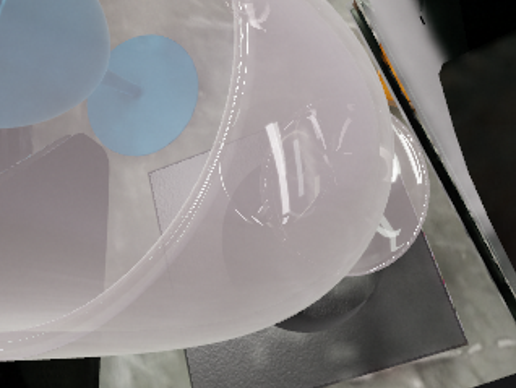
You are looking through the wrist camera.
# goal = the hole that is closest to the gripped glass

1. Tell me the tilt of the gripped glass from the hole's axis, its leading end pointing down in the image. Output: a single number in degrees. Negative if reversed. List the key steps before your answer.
Leading end at (340, 181)
50 mm back along its center line: (305, 169)
If it were straight, that would be at (319, 172)
The difference has a component of 3.4 px up in the image
At about 3.27 px/mm, that's 3.4 / 3.27 = 1.0 mm
Its back end leans asin(1.0 / 50) = 1° that way, so its leading end points down in the image
Answer: 1
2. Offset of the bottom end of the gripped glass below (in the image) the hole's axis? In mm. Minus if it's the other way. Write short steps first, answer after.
Leading end at (340, 181), hole at (299, 238)
Gap along the axis ≈ 15.8 mm
Pushed straight in, it lands at (345, 183)
Its miss has a component of 54.0 px up in the image
Scale that way ≈ 2.51 px/mm
Offset = 54.0 / 2.51 = 21.5 mm
Answer: -21.5
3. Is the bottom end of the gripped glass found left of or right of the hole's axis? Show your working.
Leading end at (340, 181), hole at (299, 238)
Gap along the axis ≈ 15.8 mm
Pushed straight in, it lands at (345, 183)
Its miss has a component of 49.2 px right
Scale that way ≈ 2.33 px/mm
Offset = 49.2 / 2.33 = 21.1 mm
Answer: Right
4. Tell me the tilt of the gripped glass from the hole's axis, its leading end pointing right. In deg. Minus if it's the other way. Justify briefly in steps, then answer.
Leading end at (340, 181)
50 mm back along its center line: (305, 169)
If it were straight, that would be at (319, 172)
The difference has a component of 13.1 px left
At about 3.1 px/mm, that's 13.1 / 3.1 = 4.2 mm
Its back end leans asin(4.2 / 50) = 5° that way, so its leading end points right
Answer: 5
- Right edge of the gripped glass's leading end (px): (429, 179)
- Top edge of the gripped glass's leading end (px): (336, 98)
